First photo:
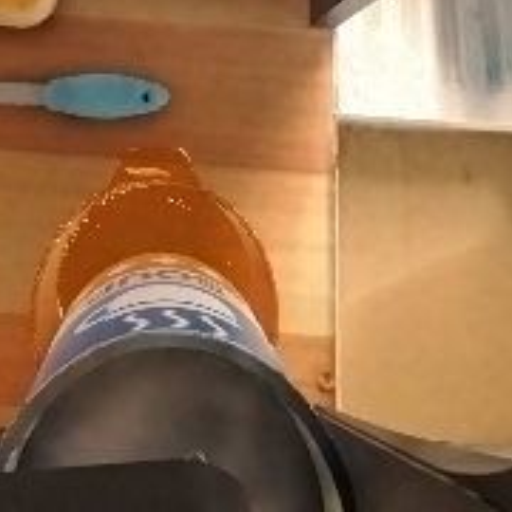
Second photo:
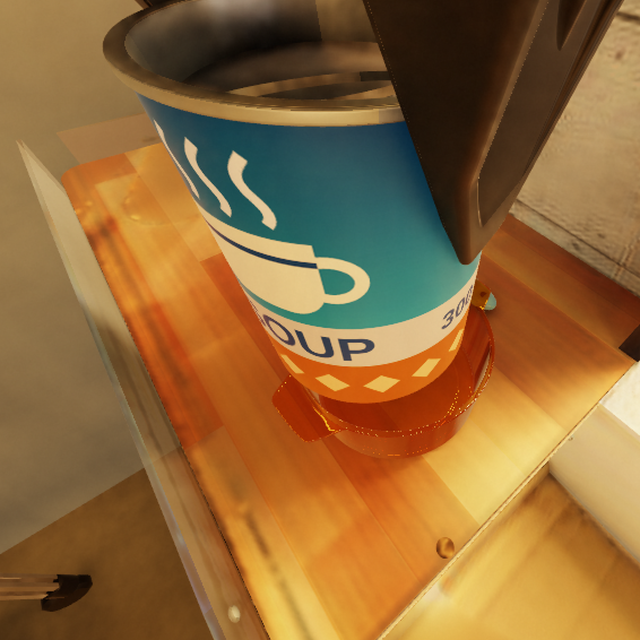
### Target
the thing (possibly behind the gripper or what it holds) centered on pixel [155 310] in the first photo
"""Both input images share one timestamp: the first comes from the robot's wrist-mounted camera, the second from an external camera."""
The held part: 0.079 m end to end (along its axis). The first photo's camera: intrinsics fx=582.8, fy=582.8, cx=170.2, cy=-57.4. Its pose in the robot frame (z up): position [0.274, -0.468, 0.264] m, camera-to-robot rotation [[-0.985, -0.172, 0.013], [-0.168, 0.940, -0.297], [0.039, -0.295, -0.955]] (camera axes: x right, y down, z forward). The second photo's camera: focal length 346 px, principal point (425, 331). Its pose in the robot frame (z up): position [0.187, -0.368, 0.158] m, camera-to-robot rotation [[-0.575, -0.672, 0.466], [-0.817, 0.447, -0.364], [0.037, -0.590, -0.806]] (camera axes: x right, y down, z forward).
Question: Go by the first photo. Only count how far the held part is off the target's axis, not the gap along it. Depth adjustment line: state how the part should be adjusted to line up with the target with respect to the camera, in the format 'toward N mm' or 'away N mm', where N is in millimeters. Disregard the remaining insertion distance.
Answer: toward 10.6 mm

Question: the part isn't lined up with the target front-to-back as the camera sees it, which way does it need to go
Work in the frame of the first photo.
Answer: forward, toward the camera

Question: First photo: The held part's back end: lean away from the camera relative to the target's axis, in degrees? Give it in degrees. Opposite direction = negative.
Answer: -0.6
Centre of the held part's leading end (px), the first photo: (158, 375)
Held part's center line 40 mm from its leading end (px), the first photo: (161, 444)
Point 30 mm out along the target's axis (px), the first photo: (156, 342)
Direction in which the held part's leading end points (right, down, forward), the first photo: [-0.04, 0.31, 0.95]
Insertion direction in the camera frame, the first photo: [-0.04, 0.29, 0.95]
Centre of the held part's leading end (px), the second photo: (371, 318)
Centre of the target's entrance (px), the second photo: (394, 337)
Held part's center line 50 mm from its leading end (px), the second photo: (354, 185)
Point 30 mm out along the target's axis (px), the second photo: (391, 288)
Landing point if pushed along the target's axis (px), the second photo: (376, 353)
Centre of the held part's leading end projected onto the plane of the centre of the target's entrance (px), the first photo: (157, 346)

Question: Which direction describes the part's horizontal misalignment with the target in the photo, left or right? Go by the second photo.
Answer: Left

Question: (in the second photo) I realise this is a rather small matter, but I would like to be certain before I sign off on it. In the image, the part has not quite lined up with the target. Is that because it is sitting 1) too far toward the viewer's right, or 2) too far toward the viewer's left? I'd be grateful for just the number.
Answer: 2
